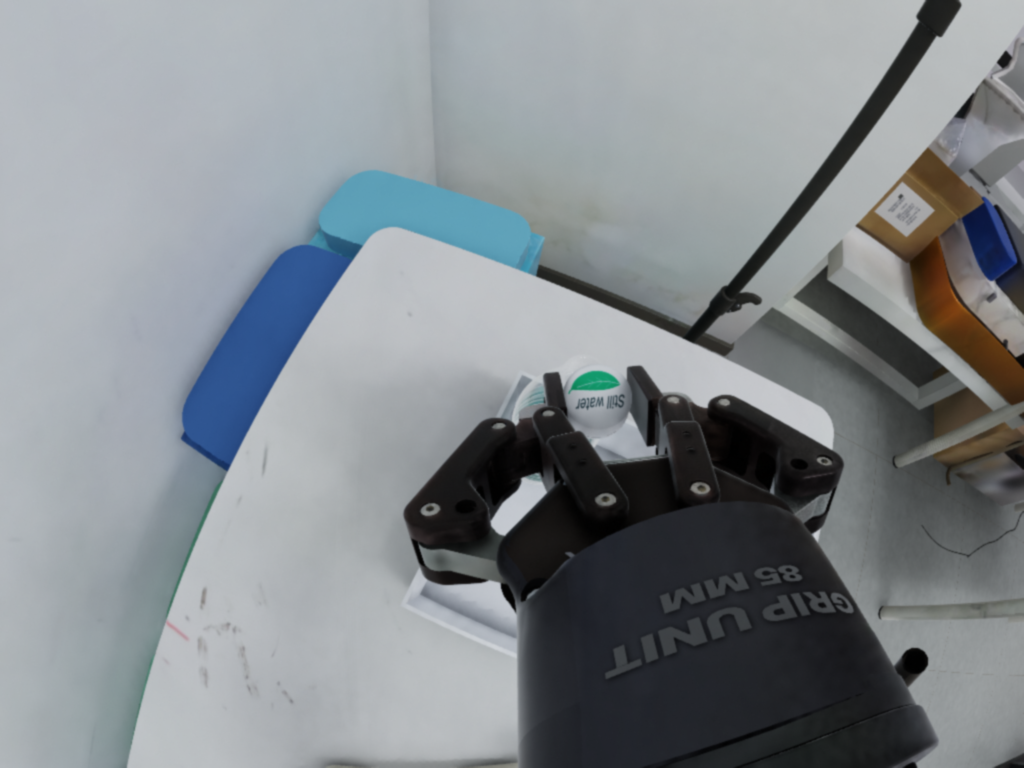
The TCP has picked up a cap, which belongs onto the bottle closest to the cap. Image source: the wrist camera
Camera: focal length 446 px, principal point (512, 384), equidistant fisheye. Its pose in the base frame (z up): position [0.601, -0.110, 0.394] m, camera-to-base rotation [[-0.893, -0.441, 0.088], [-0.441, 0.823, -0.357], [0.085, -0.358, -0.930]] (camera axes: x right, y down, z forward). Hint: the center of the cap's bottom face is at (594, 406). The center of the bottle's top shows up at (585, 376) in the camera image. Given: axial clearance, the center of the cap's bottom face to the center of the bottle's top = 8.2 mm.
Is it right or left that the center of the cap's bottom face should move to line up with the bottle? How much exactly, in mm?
left, 1.5 mm

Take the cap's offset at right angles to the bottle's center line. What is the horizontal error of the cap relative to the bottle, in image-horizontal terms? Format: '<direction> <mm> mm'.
right 1.5 mm

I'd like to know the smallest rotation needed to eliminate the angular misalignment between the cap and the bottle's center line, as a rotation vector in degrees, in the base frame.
[4, -9, 0]

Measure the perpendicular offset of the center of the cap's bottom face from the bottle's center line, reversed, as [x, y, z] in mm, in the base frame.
[9.5, -15.9, 0.0]

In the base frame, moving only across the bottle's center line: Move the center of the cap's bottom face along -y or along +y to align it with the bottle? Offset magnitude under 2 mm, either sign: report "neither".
-y

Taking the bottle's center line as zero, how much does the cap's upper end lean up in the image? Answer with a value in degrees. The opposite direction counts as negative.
+1

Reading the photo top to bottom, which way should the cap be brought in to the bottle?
Toward the top

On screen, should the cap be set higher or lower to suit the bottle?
higher

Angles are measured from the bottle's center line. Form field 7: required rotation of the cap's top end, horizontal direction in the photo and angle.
Right, 10°

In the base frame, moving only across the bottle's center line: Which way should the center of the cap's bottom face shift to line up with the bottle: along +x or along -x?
+x
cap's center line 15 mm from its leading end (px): (597, 395)
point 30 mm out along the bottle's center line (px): (601, 351)
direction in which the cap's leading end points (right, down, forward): [0.08, 0.37, 0.93]
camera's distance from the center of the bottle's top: 22.8 cm
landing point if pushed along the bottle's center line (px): (590, 411)
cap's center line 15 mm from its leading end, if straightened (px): (603, 395)
